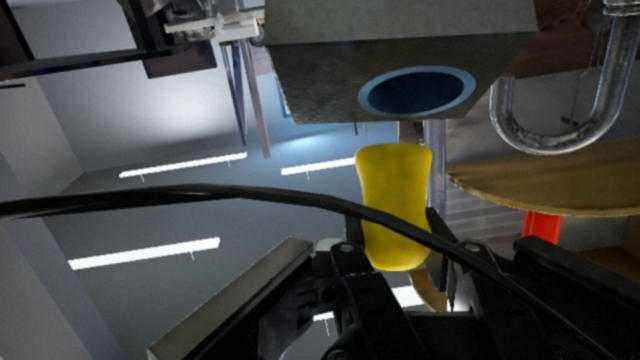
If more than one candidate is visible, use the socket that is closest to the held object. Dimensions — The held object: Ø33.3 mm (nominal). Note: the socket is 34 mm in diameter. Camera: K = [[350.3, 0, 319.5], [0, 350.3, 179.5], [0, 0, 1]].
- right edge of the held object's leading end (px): (430, 148)
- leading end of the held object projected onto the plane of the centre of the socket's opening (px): (390, 126)

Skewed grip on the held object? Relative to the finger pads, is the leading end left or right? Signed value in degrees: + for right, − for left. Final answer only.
0

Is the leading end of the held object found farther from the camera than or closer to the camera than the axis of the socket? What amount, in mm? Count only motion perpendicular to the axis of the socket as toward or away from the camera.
farther, 29.1 mm

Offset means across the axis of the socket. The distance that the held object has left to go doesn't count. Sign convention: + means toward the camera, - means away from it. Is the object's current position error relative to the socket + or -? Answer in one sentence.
The error is -.
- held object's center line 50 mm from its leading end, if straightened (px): (398, 266)
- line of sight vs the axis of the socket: 65 degrees
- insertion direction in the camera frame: [-0.01, -0.98, 0.22]
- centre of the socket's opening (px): (413, 95)
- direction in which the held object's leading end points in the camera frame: [0.00, -0.99, 0.12]
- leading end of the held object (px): (391, 150)

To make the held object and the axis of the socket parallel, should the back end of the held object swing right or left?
right

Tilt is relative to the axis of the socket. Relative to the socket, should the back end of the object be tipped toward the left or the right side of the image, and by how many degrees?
Toward the right side, 2 degrees

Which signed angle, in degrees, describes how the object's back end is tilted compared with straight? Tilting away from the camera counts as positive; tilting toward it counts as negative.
+5°
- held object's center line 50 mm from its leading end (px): (394, 265)
